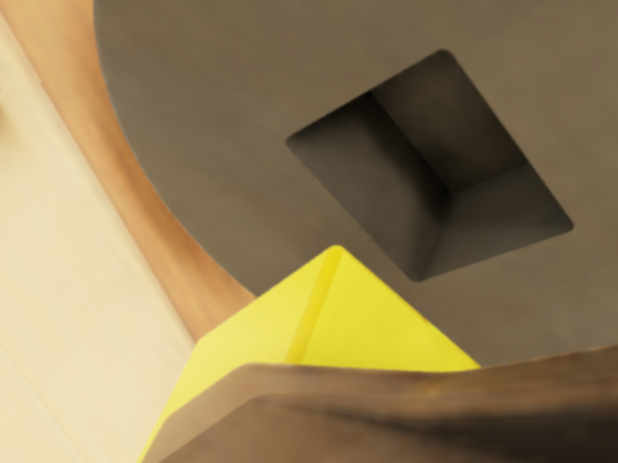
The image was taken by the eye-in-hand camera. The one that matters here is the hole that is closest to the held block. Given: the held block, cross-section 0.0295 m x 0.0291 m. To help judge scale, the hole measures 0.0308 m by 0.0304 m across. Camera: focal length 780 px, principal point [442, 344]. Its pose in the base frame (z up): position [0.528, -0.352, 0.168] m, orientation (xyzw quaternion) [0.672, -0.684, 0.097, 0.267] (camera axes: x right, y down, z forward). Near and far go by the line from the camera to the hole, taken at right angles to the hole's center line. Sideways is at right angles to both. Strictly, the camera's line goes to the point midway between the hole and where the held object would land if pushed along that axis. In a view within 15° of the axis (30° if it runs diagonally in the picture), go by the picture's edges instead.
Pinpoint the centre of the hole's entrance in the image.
[427, 184]
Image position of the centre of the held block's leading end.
[348, 359]
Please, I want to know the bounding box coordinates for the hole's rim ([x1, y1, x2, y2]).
[281, 45, 578, 283]
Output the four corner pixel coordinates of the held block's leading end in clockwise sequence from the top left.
[196, 338], [338, 237], [505, 382], [355, 450]
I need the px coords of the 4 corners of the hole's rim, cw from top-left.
[281, 140], [445, 45], [578, 229], [413, 283]
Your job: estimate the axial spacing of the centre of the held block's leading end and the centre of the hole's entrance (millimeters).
24.7
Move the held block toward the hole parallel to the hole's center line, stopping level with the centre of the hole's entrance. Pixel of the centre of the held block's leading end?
[408, 232]
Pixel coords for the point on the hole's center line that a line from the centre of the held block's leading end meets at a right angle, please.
[363, 315]
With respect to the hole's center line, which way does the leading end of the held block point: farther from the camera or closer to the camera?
farther
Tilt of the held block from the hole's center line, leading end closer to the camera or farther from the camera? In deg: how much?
7.6° farther
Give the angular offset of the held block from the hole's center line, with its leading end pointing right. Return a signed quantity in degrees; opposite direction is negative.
-5.5
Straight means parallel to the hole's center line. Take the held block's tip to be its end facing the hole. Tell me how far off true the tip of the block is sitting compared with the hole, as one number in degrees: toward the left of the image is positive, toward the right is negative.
5.5°
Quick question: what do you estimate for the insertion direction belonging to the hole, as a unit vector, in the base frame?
[0.61, -0.60, -0.51]
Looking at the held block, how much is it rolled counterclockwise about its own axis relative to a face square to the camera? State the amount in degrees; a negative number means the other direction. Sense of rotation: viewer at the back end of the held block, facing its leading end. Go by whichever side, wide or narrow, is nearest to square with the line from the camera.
-29.9
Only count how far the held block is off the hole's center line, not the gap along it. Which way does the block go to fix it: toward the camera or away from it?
Toward the camera, 10.5 mm.
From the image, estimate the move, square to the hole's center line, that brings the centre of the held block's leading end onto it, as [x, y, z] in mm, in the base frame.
[7.4, 1.3, 7.4]
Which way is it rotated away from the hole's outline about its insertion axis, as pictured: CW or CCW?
CCW
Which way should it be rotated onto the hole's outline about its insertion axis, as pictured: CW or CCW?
CW
